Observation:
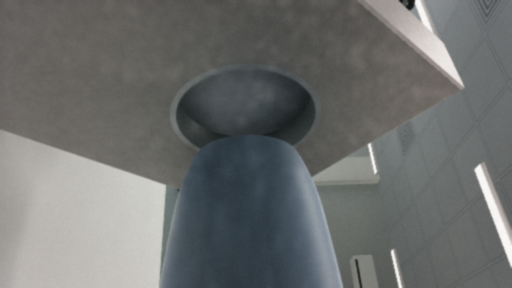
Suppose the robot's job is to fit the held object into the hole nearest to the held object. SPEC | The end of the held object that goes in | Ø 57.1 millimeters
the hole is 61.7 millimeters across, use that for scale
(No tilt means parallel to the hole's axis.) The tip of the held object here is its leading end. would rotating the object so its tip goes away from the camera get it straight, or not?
yes
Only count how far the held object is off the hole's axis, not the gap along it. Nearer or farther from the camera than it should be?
farther
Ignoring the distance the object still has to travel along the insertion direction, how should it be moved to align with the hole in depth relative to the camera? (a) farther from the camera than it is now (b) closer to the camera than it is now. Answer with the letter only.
b
